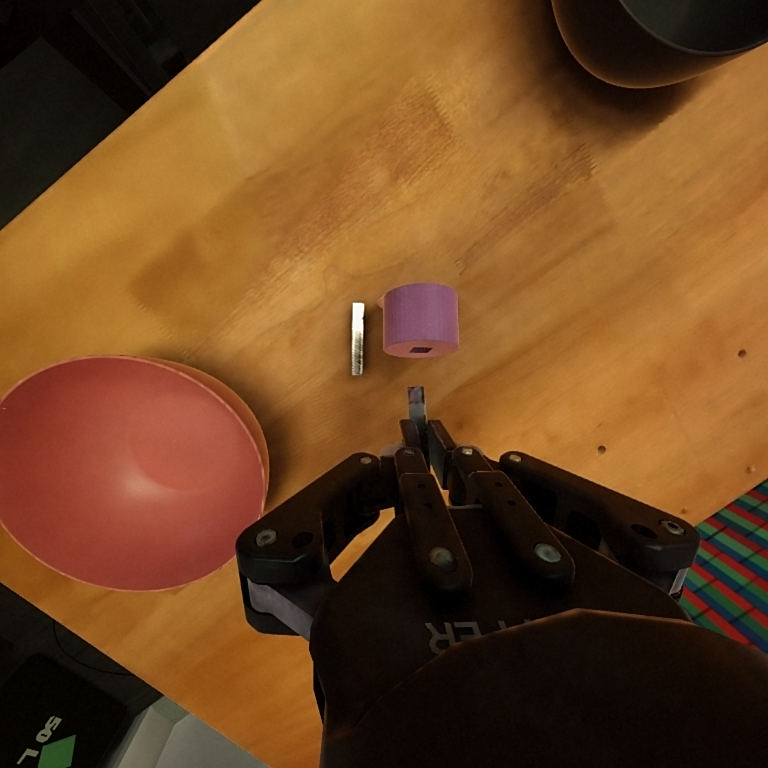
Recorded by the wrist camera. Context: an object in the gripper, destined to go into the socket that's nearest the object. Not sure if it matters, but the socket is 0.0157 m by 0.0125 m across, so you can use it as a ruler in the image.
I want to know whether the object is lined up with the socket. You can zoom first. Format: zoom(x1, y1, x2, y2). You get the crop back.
zoom(340, 320, 480, 460)
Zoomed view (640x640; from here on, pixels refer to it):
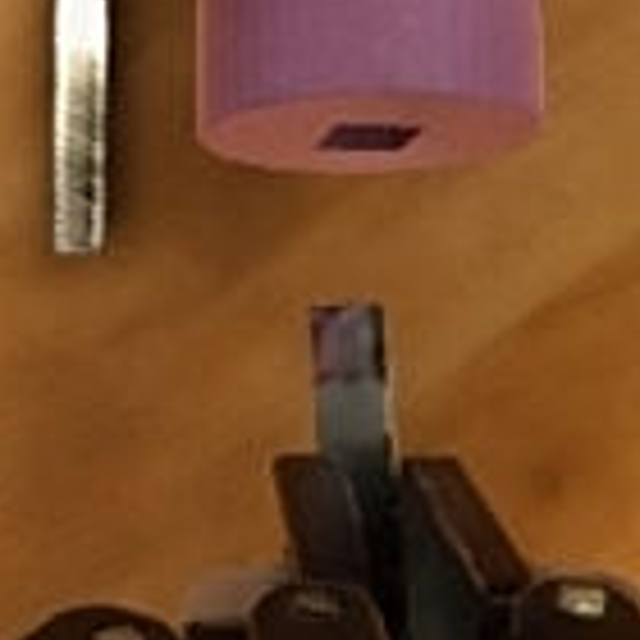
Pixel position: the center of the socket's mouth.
(368, 138)
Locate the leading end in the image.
(349, 315)
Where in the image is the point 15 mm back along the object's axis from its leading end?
(354, 428)
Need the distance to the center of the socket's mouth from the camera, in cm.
18.7 cm
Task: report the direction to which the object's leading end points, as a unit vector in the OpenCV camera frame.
[-0.02, -0.96, 0.27]
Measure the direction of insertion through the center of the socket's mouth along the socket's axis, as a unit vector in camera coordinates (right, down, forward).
[0.00, -0.99, 0.11]
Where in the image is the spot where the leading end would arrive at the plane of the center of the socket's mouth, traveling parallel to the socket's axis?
(346, 134)
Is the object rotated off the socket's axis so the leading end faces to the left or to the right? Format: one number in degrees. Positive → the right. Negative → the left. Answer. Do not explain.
-2
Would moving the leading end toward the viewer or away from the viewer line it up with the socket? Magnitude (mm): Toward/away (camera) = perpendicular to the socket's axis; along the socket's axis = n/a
Unclear from this view: probably between 6.0 mm toward and 6.0 mm away. I'd look again from closer, or from another side.
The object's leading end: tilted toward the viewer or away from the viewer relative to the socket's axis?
Away
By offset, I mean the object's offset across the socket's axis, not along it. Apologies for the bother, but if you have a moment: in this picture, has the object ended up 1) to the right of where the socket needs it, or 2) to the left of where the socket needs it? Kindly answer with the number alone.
2
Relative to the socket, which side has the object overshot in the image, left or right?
Left
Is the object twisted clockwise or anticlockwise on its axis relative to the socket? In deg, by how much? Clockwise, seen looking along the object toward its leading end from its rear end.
17 degrees anticlockwise
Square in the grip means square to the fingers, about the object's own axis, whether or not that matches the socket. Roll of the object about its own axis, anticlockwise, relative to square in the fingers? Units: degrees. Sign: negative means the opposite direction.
14
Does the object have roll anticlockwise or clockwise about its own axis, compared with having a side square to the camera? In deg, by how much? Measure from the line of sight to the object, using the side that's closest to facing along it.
4 degrees anticlockwise
